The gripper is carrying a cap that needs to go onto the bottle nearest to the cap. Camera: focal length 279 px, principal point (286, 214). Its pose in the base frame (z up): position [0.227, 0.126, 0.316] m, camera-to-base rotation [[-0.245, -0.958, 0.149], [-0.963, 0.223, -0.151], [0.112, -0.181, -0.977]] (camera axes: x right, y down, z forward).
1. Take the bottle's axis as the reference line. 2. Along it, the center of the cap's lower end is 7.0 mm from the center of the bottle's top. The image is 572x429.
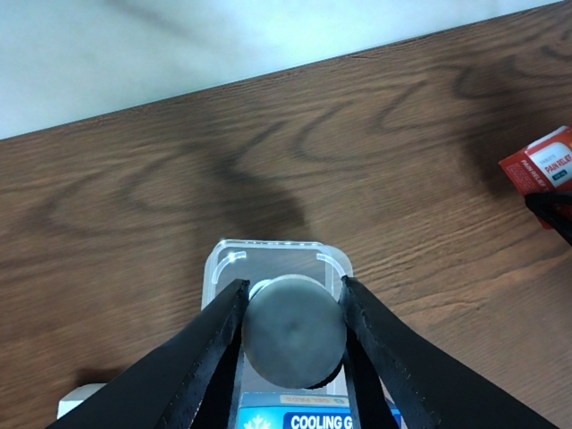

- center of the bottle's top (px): (311, 352)
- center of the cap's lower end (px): (293, 320)
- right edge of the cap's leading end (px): (339, 321)
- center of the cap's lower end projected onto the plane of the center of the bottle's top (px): (291, 317)
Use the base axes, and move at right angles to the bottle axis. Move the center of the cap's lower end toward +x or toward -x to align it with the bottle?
-x
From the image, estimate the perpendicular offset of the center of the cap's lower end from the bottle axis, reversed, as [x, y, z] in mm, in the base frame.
[-13.3, -4.0, 0.0]
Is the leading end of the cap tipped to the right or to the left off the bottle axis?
right
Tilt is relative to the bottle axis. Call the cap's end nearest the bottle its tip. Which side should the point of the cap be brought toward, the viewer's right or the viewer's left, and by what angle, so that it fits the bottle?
The viewer's left, 8°
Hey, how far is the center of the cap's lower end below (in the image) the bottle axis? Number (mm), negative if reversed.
-12
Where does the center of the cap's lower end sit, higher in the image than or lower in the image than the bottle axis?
higher
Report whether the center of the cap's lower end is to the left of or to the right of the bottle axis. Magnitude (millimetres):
left, 7 mm
